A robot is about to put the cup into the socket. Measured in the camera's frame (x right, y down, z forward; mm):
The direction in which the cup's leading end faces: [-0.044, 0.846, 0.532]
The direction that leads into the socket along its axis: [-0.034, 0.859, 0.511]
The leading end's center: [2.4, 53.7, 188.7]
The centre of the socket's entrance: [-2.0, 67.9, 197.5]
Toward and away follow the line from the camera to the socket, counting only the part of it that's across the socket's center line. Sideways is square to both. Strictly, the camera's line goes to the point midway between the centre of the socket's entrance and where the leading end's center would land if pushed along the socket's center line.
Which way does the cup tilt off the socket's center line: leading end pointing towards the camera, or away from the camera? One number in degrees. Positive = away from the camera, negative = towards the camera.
1.4
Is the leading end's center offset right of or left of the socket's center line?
right
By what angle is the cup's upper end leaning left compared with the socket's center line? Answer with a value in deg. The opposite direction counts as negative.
-0.6
